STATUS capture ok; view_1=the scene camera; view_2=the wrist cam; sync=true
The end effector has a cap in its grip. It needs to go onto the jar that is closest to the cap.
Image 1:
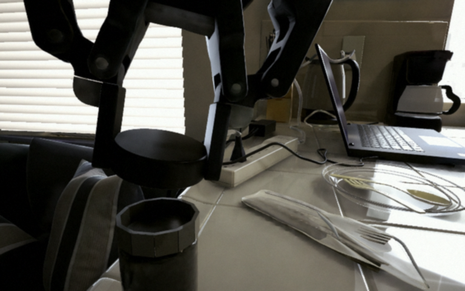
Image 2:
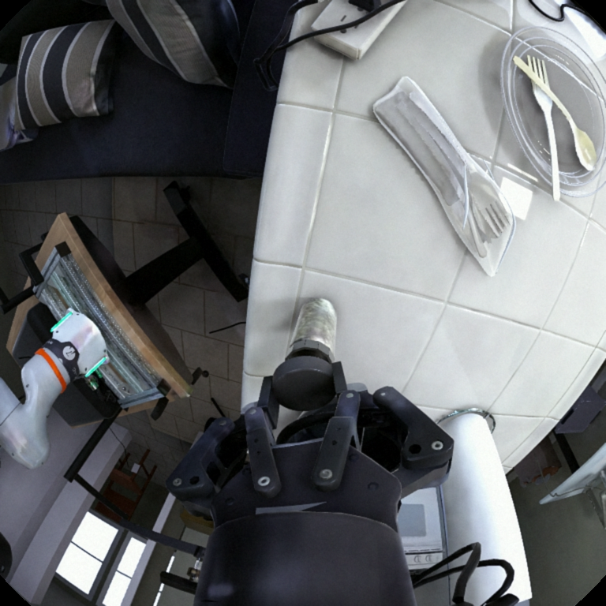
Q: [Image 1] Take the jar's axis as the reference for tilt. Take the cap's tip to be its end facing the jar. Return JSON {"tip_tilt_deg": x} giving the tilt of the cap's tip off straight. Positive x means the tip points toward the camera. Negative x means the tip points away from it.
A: {"tip_tilt_deg": -7}

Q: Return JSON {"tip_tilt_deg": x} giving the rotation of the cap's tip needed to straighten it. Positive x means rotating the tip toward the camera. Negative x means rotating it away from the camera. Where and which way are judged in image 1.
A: {"tip_tilt_deg": 7}

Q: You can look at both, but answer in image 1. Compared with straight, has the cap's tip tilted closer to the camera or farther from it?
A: Farther from the camera.

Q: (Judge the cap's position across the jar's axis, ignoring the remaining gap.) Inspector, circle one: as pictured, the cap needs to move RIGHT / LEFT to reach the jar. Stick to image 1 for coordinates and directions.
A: Left

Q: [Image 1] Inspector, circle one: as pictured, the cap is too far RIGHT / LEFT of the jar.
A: Right

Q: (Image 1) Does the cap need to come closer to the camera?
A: Yes.

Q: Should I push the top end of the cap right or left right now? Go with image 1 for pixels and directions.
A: Left

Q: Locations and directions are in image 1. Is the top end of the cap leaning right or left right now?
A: Right

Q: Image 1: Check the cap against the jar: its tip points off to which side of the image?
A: Left
